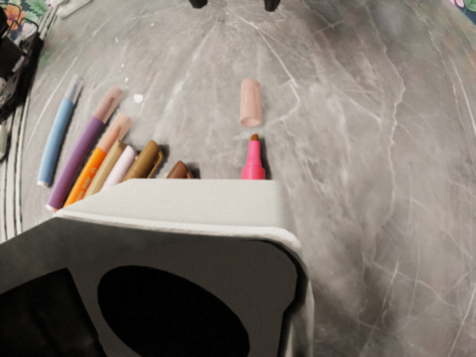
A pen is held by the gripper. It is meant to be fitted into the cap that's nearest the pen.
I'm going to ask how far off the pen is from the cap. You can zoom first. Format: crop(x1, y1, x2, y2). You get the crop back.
crop(200, 70, 300, 170)
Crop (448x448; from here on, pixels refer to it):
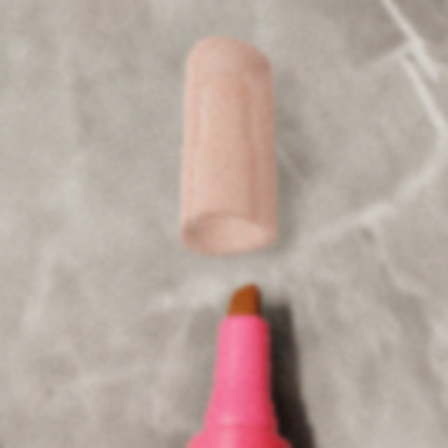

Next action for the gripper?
Shift the pen 3.7 mm to the left. Then slide it straight in.
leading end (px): (248, 283)
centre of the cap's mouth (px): (225, 234)
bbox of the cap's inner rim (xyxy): [192, 217, 258, 249]
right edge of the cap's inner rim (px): (259, 234)
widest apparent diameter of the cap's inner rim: 67 px
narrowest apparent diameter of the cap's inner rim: 32 px
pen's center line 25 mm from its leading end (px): (242, 433)
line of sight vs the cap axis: 61 degrees
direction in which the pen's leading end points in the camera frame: [0.06, -0.96, 0.28]
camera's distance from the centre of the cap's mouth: 16.7 cm
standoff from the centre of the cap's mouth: 8.6 mm
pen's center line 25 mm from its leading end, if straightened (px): (248, 434)
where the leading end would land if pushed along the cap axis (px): (248, 235)
